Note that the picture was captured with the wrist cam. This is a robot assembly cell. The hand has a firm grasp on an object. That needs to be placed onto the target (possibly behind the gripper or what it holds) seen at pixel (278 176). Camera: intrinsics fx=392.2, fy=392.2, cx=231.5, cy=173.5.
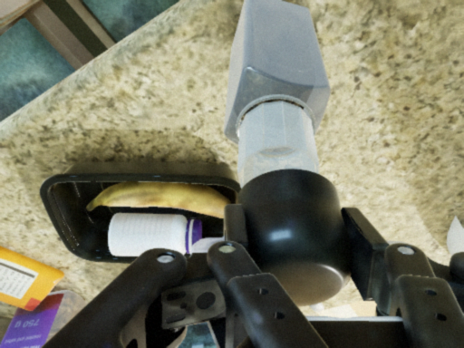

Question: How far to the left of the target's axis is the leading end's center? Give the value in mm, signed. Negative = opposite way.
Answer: -3

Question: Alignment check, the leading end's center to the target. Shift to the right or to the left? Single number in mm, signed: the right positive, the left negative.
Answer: -3

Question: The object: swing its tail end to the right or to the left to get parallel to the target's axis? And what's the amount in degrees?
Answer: 0°

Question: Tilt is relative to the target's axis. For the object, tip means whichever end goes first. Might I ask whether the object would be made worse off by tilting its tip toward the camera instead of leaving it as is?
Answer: Yes

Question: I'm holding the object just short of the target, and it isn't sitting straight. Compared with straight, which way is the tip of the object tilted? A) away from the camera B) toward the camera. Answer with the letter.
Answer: B

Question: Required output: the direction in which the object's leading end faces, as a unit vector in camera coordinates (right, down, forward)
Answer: [0.02, -0.74, 0.67]

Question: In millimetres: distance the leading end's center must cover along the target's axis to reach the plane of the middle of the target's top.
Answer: 18 mm

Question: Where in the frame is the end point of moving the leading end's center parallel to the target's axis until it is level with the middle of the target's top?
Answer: [284, 176]
